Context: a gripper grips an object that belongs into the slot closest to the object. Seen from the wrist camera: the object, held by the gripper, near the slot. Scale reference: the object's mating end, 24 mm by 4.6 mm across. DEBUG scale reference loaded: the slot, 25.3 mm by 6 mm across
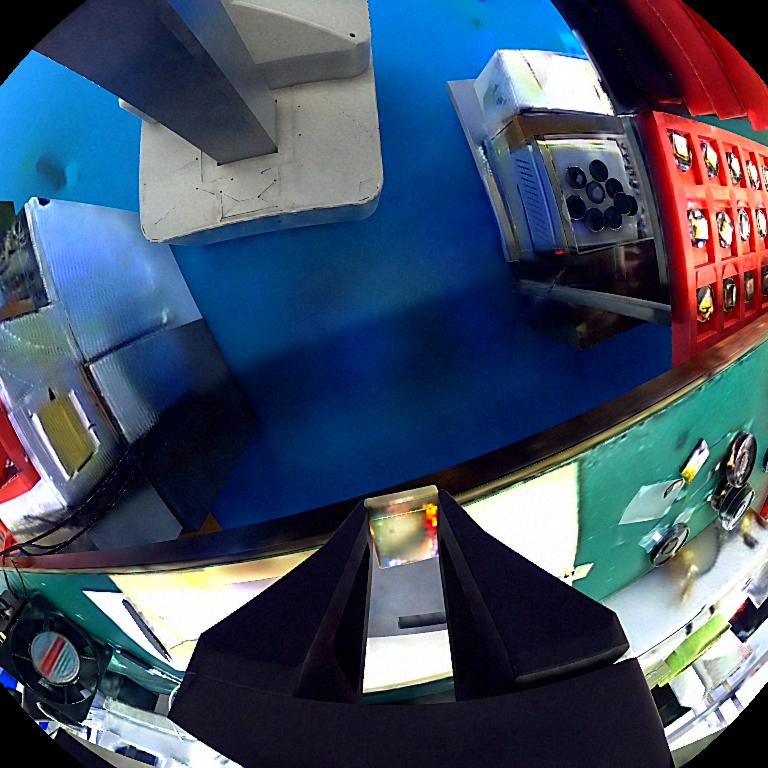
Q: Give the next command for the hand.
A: Turn the object 8° clockwise, as seen from its tail end. Shift the object 5.0 mm to the right and 16.0 mm toward the viewer. Then push it straight in.

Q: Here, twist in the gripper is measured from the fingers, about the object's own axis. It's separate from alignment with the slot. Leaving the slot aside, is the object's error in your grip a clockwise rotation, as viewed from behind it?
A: No

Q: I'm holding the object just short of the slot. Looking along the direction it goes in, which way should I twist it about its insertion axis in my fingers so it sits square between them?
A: Clockwise
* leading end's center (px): (409, 559)
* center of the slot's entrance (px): (430, 619)
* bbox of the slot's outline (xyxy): [397, 608, 463, 629]
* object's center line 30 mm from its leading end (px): (402, 503)
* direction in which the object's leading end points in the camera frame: [0.13, 0.92, 0.36]
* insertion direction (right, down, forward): [0.14, 0.93, 0.33]
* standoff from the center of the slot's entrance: 21.3 mm
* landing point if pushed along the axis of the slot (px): (414, 589)
